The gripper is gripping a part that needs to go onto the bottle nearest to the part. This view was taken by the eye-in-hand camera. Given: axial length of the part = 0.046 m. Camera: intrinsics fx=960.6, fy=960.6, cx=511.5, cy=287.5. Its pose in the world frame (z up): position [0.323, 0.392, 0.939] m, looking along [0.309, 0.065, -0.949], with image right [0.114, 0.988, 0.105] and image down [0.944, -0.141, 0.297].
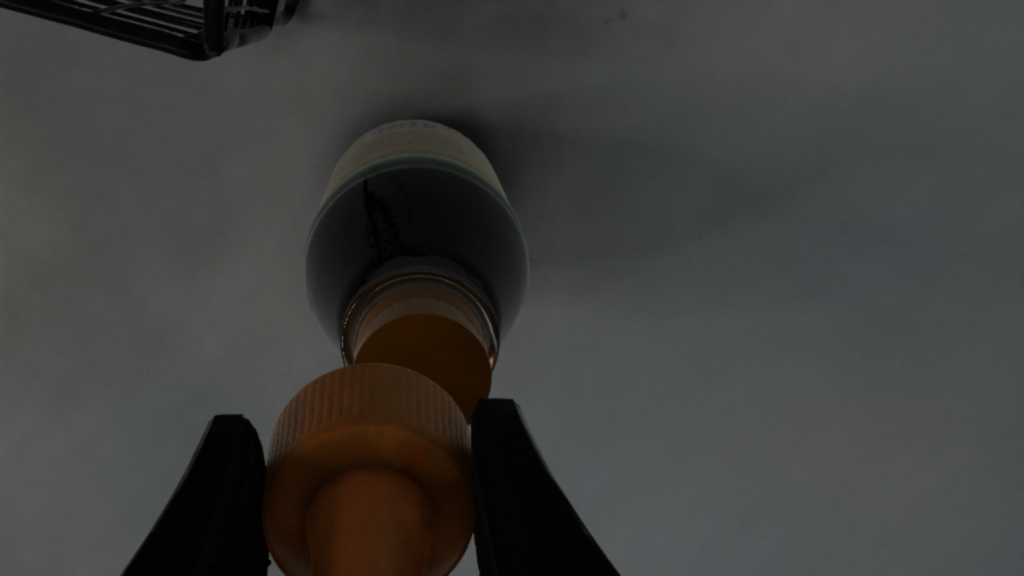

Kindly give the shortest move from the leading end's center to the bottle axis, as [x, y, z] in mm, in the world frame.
[-1.4, 8.6, 0.0]
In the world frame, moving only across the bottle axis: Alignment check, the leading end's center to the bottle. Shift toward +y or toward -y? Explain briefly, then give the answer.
Move to the right ≈ 8.2 mm, along [0.16, 0.99, 0.00]
Move further from the camera ≈ -2.8 mm, along [0.99, -0.16, 0.00]
y: 8.2 × 0.99 + -2.8 × -0.16 = 8.6 mm
Final answer: +y
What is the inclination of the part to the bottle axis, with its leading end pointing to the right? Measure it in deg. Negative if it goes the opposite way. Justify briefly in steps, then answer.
Leading end at (372, 454)
30 mm back along its center line: (369, 563)
If it were straight, that would be at (364, 562)
The difference has a component of 4.8 px to the right
At about 7.91 px/mm, that's 4.8 / 7.91 = 0.6 mm
Its tail end leans asin(0.6 / 30) = 1° that way, so its leading end points to the left
Final answer: -1
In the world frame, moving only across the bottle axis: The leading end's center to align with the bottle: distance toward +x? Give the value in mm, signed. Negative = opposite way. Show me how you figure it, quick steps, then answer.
Move to the right ≈ 8.2 mm, along [0.16, 0.99, 0.00]
Move further from the camera ≈ -2.8 mm, along [0.99, -0.16, 0.00]
x: 8.2 × 0.16 + -2.8 × 0.99 = -1.5 mm
Final answer: -1.5
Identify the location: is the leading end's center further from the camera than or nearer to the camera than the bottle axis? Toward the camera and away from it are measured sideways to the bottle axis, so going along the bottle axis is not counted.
Further
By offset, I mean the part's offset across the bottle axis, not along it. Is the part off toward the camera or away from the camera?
away from the camera
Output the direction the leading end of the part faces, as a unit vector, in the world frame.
[-0.01, -0.02, -1.00]
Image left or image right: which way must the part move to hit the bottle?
Image right
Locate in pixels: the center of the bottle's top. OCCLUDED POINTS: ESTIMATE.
(422, 379)
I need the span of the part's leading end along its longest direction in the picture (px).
202 px
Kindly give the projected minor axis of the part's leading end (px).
179 px
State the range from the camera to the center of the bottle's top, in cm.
17.5 cm
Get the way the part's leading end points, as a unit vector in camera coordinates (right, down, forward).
[-0.12, -0.30, 0.95]
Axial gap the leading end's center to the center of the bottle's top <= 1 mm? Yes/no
No
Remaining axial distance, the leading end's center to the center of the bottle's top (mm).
23.6 mm
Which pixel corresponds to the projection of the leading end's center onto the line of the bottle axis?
(424, 437)
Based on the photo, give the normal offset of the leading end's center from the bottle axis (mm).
8.7 mm
